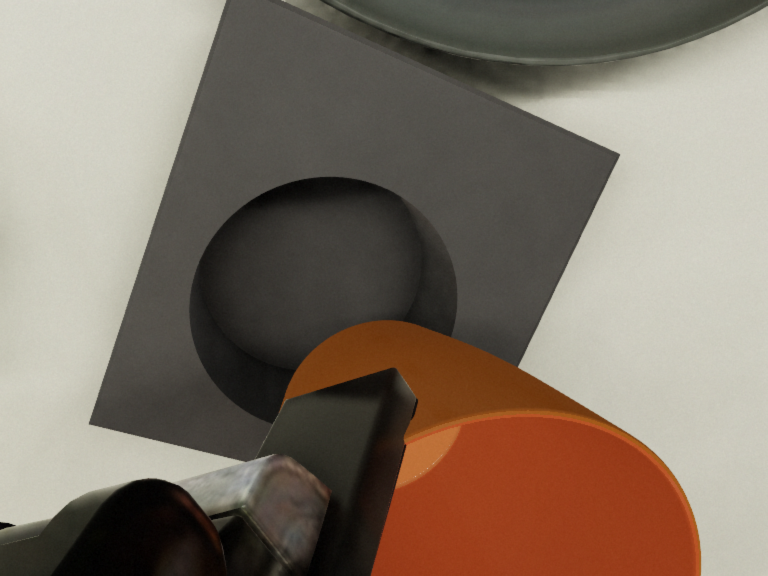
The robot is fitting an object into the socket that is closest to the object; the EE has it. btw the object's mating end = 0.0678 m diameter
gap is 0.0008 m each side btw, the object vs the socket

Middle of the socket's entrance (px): (328, 311)
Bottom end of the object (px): (377, 409)
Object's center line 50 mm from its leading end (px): (431, 522)
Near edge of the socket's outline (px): (281, 184)
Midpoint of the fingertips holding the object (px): (471, 525)
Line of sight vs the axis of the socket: 21°
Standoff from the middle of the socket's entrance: 3.5 mm
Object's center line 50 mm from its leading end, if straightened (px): (423, 530)
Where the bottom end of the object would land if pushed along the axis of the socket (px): (375, 403)
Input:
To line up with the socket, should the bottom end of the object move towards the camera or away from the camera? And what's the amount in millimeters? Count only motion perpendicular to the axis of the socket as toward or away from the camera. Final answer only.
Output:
Towards, 29.9 mm
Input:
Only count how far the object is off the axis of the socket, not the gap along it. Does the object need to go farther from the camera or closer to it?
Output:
Closer to the camera, by 29.9 mm.
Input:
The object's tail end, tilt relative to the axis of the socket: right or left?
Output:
Right
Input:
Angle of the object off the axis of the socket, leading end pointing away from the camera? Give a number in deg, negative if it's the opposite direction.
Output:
1
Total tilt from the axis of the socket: 3°
